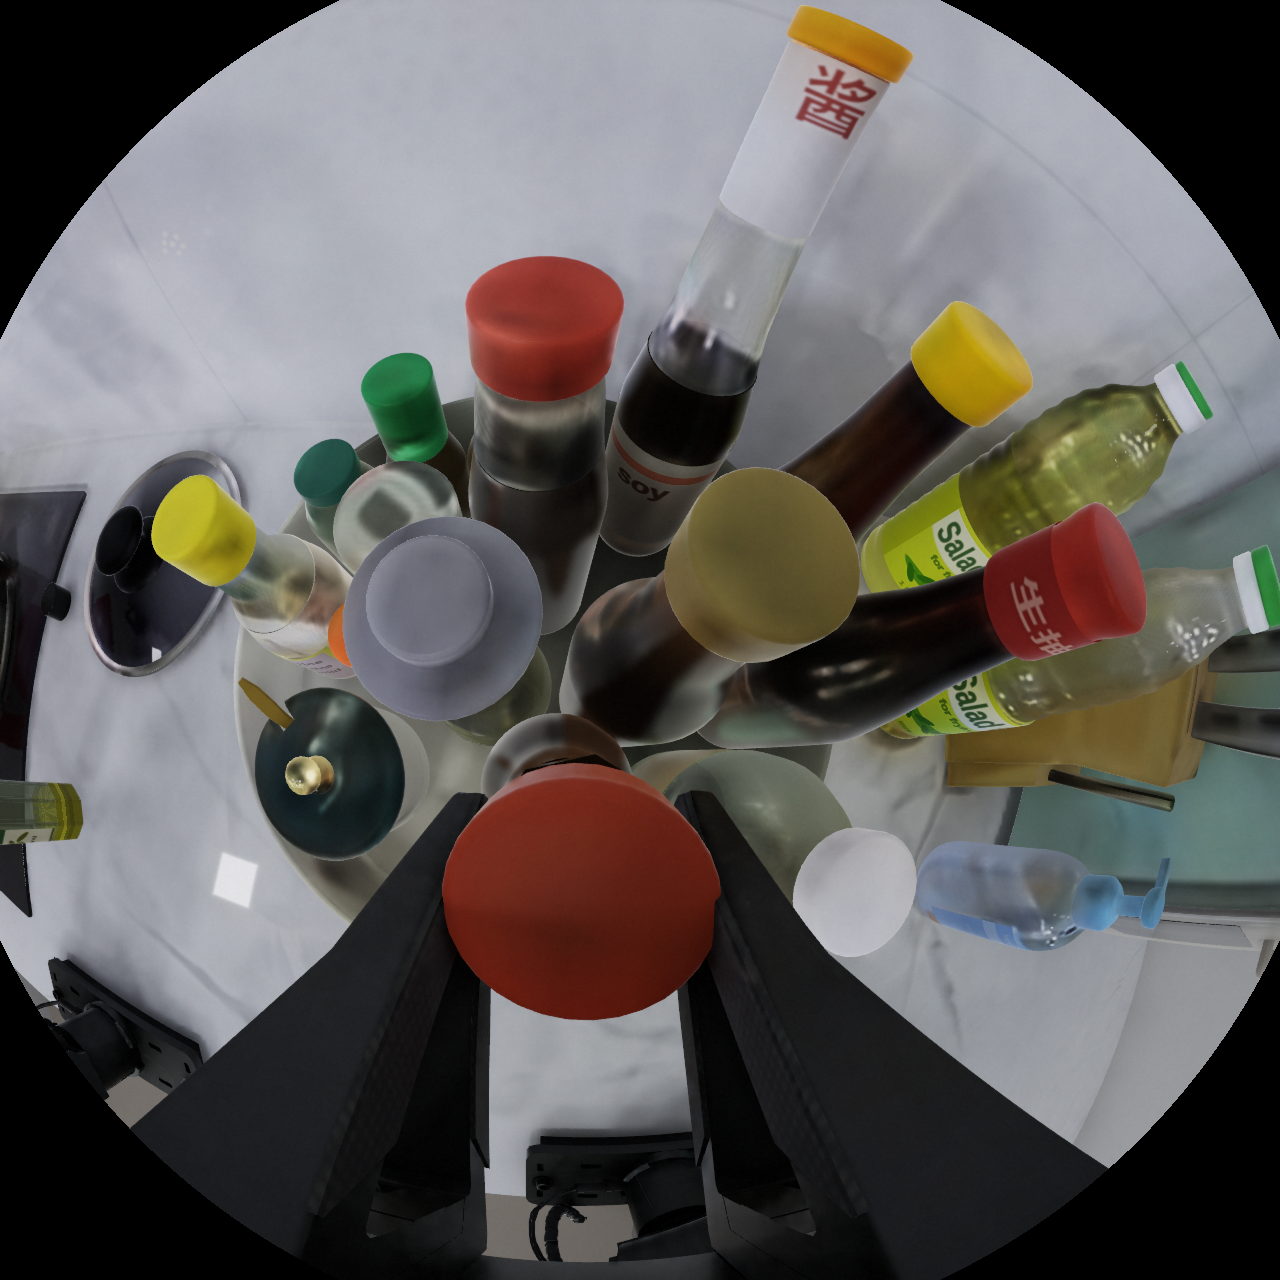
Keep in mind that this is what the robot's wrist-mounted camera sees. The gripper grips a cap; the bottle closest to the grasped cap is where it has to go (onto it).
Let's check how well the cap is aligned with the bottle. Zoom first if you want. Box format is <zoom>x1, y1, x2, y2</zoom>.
<zoom>390, 710, 780, 1100</zoom>
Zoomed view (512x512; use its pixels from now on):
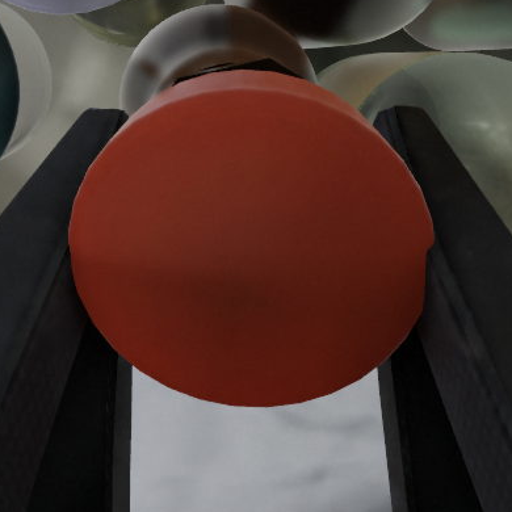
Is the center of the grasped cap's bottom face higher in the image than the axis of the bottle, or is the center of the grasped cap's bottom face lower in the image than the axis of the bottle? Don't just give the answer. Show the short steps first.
Leading end at [251, 212], bottle at [250, 178]
Gap along the axis ≈ 2.0 mm
Pushed straight on, it lands at [250, 207]
Its miss has a component of 29.4 px toward the bottom of the picture
Scale that way ≈ 9.28 px/mm
Offset = 29.4 / 9.28 = 3.2 mm
So: lower
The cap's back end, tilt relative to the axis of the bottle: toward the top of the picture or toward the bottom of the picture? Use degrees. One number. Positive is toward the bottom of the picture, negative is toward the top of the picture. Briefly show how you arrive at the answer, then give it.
Leading end at [251, 212]
10 mm back along its center line: [253, 252]
If it were straight, that would be at [260, 239]
The difference has a component of 13.2 px toward the bottom of the picture
At about 10.85 px/mm, that's 13.2 / 10.85 = 1.2 mm
Its back end leans asin(1.2 / 10) = 7° that way, so its leading end points toward the top of the picture
So: 7
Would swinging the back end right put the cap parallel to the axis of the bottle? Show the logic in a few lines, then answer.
Leading end at [251, 212]
10 mm back along its center line: [253, 252]
If it were straight, that would be at [260, 239]
The difference has a component of 7.7 px left
At about 11.82 px/mm, that's 7.7 / 11.82 = 0.7 mm
Its back end leans asin(0.7 / 10) = 4° that way, so its leading end points right
So: yes
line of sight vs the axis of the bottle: 12 deg
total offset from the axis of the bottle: 3.2 mm
